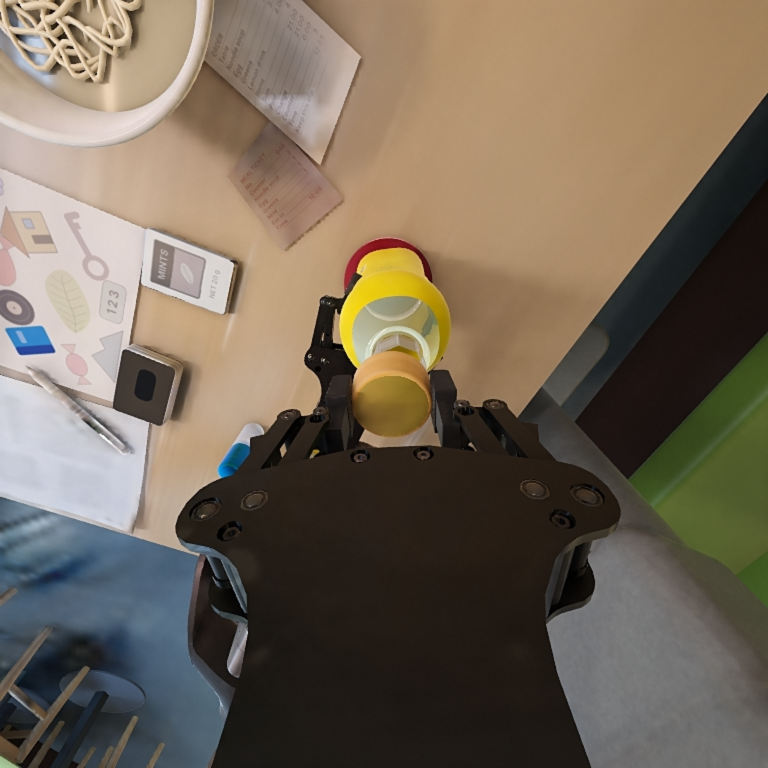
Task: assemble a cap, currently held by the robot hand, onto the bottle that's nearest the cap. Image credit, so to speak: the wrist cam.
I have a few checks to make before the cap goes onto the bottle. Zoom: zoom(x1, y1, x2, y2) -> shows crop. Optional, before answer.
zoom(350, 300, 470, 420)
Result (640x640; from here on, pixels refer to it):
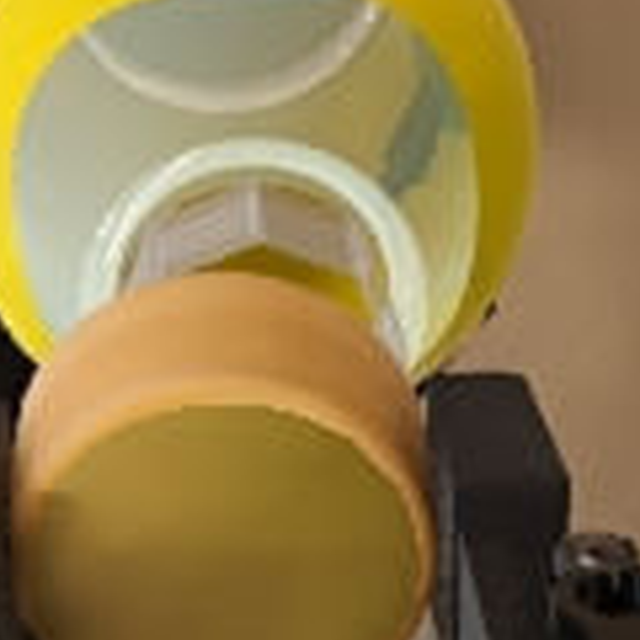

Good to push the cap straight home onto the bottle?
Not yet. Swing the cap's rear end 5 degrees nearer to the camera, pivoting on its leading end. Shift the cap 4 mm to the right and 1 mm further from the camera. Then slide it straight on.
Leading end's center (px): (220, 452)
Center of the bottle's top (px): (260, 370)
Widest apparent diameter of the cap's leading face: 406 px
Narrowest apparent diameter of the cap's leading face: 346 px
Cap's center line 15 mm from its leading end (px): (223, 562)
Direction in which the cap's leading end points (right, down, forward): [0.00, -0.52, 0.86]
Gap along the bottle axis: 17 mm
